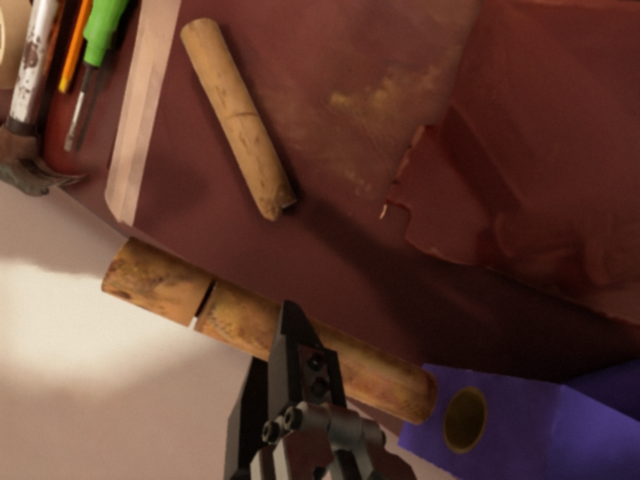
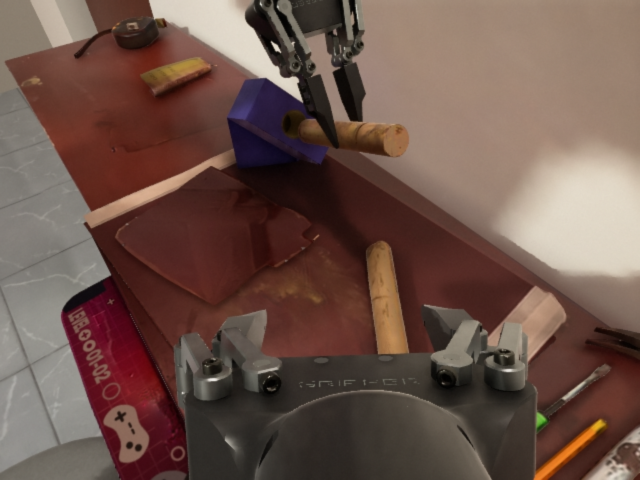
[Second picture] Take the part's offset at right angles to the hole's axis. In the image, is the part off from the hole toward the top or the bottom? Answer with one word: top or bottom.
bottom

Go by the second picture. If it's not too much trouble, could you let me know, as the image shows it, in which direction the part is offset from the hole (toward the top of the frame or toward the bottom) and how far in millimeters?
Toward the bottom of the frame, 4.8 mm

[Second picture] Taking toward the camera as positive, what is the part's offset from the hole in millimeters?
-7.7 mm
